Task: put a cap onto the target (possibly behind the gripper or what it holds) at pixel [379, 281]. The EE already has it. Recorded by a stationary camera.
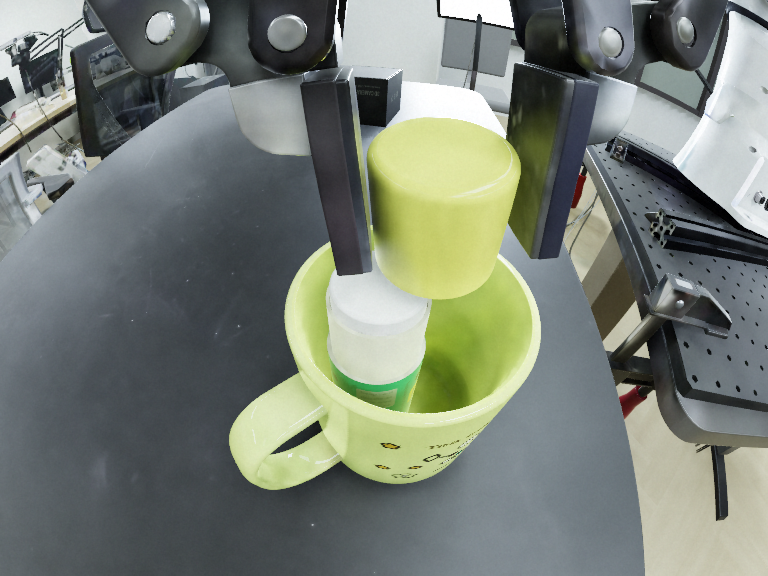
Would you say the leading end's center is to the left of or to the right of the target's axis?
Right
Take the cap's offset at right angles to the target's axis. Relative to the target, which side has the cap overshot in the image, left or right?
Right
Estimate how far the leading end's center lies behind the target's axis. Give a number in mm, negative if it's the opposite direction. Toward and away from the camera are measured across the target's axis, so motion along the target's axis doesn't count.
9.3
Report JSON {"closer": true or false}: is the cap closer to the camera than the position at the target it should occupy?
{"closer": false}
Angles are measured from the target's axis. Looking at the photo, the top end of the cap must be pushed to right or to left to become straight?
right
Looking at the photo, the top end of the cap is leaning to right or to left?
left
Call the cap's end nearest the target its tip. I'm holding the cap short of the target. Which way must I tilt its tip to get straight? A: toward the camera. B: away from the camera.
A
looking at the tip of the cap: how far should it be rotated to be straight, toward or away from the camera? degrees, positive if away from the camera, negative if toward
-8°
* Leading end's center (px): (435, 248)
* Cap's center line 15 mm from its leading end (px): (440, 203)
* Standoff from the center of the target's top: 4.9 mm
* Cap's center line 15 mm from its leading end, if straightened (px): (445, 198)
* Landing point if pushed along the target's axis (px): (433, 263)
